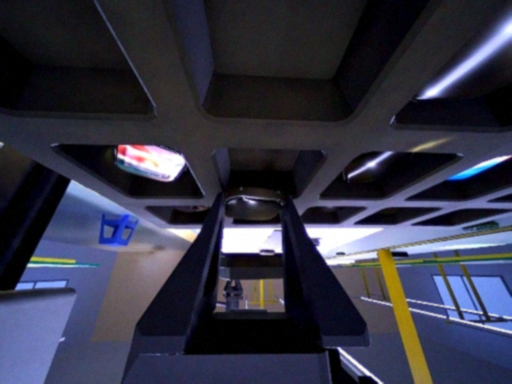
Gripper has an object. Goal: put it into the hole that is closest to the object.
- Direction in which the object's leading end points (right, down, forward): [0.02, -0.91, 0.41]
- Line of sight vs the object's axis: 68°
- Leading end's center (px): (252, 196)
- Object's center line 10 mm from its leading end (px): (252, 209)
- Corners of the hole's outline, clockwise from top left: (209, 147), (332, 151), (297, 199), (224, 198)
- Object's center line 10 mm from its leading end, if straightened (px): (252, 209)

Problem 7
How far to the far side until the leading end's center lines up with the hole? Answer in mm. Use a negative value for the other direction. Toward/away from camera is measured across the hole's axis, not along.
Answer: -20.1

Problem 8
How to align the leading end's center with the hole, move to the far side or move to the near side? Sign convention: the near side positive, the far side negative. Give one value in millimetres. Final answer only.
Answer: 20.1
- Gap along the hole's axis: 2.8 mm

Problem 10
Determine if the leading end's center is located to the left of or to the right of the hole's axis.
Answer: Left

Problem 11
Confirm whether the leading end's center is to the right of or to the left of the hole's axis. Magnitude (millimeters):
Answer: Left, 9.6 mm
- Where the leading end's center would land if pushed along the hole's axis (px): (252, 193)

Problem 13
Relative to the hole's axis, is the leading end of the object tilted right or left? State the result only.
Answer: Right

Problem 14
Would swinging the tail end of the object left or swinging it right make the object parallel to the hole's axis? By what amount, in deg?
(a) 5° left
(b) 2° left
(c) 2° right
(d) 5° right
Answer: c
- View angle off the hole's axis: 61°
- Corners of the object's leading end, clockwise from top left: (231, 181), (285, 187), (267, 207), (226, 204)
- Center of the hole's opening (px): (265, 180)
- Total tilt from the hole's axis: 2°
